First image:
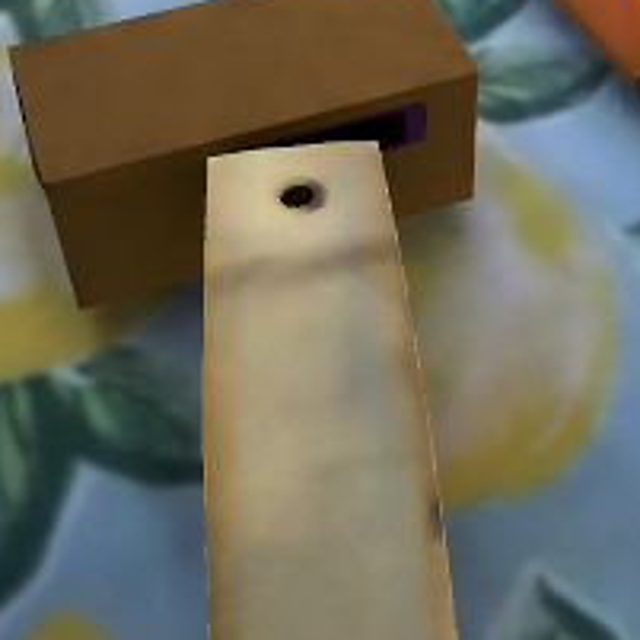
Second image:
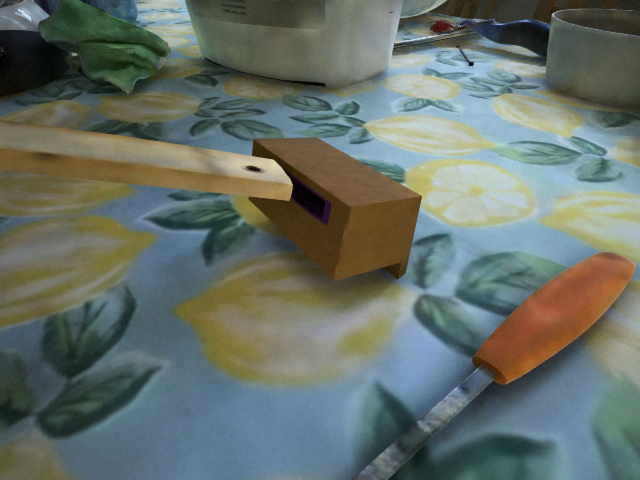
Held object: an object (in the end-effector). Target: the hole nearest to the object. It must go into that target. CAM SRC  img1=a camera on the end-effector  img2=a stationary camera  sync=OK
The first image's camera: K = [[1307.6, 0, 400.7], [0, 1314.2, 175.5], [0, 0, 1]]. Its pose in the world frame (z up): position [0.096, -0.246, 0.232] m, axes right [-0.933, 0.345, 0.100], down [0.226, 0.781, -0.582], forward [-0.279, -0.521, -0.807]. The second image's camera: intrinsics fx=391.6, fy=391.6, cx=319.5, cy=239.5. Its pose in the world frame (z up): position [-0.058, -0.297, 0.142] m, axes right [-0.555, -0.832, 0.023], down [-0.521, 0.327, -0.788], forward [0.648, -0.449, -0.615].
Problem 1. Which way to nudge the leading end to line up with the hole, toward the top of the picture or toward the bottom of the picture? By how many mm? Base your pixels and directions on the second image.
6 mm down
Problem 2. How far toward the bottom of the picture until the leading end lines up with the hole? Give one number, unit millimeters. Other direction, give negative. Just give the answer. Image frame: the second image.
6
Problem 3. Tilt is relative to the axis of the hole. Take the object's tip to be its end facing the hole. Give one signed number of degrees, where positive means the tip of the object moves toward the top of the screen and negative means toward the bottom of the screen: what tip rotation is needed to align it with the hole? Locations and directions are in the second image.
12
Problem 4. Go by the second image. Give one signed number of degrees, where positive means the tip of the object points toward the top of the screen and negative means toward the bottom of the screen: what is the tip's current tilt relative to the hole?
-12
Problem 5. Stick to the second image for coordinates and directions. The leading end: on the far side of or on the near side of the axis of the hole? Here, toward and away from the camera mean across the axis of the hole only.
Far side
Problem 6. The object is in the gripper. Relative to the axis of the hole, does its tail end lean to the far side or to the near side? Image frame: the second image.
Far side
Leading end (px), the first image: (290, 159)
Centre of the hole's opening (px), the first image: (325, 148)
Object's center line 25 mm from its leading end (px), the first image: (301, 267)
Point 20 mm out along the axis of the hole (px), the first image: (368, 235)
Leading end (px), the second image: (284, 180)
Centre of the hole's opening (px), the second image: (302, 195)
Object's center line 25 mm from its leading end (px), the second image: (217, 171)
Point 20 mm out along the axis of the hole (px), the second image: (253, 201)
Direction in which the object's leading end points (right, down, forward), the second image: [0.90, 0.06, 0.44]
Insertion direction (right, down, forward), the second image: [0.81, -0.16, 0.56]
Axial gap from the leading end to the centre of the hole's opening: 4 mm
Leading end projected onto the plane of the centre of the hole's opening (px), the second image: (294, 179)
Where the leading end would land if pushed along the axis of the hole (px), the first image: (282, 142)
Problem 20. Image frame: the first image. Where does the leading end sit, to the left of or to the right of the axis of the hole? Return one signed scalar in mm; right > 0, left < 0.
-6
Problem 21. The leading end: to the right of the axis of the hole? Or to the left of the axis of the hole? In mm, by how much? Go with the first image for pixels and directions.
6 mm left
